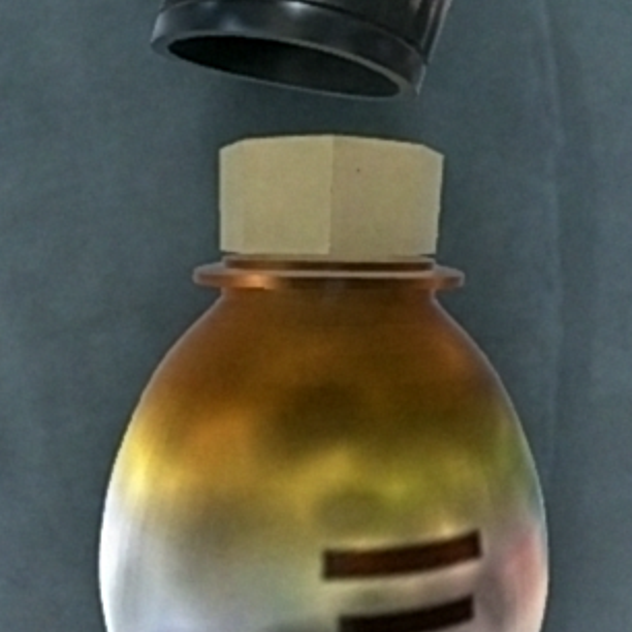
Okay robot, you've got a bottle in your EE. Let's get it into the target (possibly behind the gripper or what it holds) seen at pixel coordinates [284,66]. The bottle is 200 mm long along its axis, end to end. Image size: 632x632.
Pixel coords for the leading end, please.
(331, 146)
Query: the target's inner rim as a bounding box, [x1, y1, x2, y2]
[168, 34, 400, 97]
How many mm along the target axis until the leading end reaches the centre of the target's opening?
9.1 mm
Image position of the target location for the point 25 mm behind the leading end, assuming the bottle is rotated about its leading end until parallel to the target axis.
(280, 333)
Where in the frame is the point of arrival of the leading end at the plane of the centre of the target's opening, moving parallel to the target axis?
(352, 80)
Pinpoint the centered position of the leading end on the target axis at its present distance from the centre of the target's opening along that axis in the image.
(265, 133)
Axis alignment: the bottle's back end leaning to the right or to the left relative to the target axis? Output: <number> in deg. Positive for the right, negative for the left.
13
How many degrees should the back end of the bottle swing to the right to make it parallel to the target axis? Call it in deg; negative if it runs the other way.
-13
